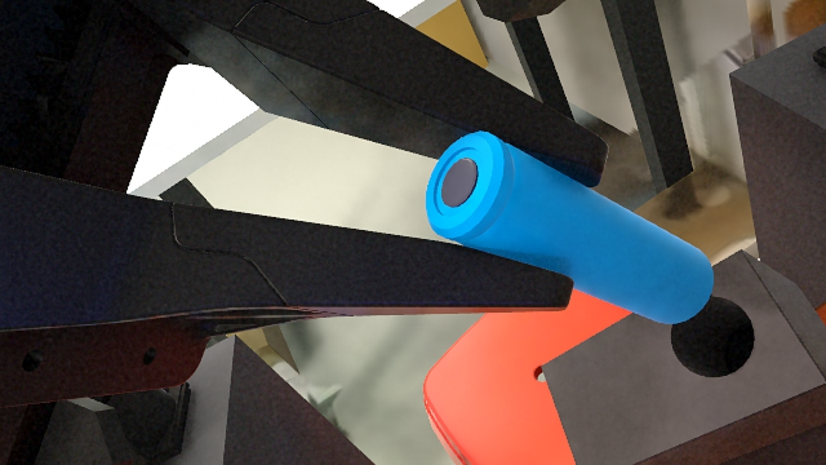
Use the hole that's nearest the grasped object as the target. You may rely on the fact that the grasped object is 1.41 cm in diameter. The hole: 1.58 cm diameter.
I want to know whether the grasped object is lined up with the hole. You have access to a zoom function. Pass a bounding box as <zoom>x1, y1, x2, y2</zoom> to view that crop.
<zoom>416, 0, 826, 410</zoom>
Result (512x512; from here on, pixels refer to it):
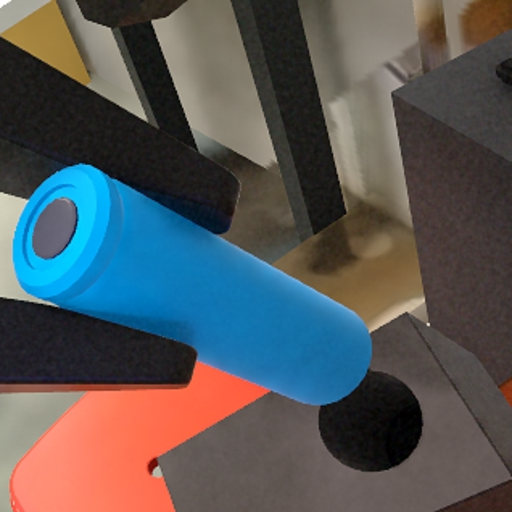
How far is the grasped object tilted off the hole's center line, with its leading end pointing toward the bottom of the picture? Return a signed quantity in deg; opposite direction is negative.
0
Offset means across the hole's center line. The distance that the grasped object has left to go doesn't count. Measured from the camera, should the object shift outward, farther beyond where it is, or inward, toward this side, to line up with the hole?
Outward
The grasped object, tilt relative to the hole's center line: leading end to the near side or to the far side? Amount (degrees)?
5 degrees to the near side
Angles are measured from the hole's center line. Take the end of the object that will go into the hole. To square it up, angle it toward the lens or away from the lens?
Away from the lens
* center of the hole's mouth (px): (367, 420)
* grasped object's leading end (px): (323, 355)
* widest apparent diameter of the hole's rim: 104 px
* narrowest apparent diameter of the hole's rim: 101 px
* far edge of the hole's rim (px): (322, 400)
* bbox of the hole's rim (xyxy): [318, 371, 422, 472]
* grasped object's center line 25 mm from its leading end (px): (208, 301)
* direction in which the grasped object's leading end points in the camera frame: [0.78, 0.30, 0.54]
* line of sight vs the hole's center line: 24 degrees
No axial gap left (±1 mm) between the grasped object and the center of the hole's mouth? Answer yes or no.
no
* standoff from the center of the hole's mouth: 22.5 mm
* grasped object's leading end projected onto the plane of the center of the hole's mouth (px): (391, 387)
